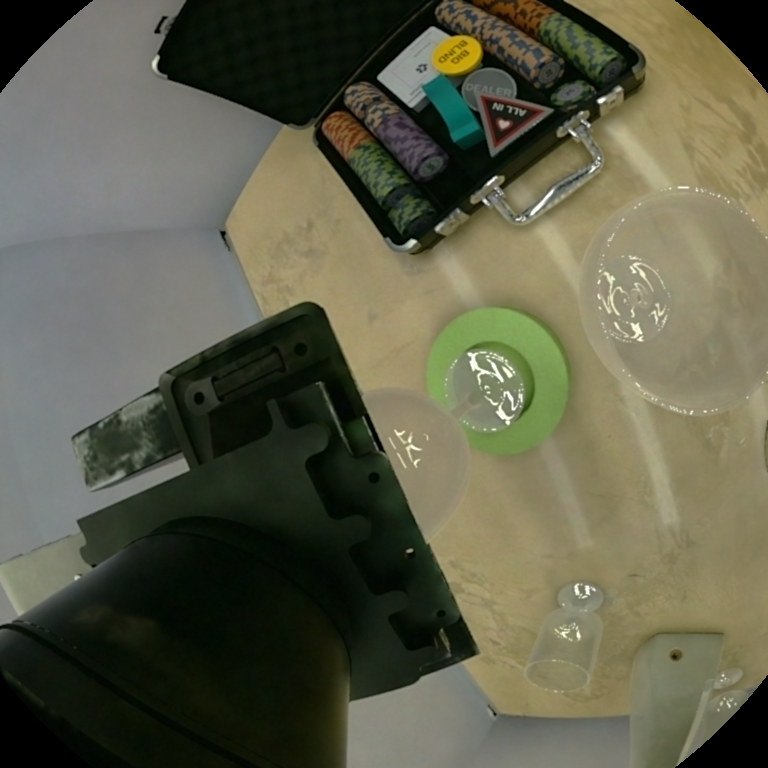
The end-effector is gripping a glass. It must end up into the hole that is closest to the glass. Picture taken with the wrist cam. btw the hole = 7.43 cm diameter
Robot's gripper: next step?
Shift the glass 5.1 mm right and 4.7 mm toward the top of the picture. Then slide it straight in.
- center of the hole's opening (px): (492, 384)
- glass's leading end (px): (483, 391)
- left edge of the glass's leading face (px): (444, 384)
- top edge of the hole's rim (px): (495, 341)
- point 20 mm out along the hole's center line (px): (484, 390)
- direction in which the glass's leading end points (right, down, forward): [0.57, -0.25, 0.78]
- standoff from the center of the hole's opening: 7.1 mm
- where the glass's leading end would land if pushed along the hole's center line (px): (486, 389)
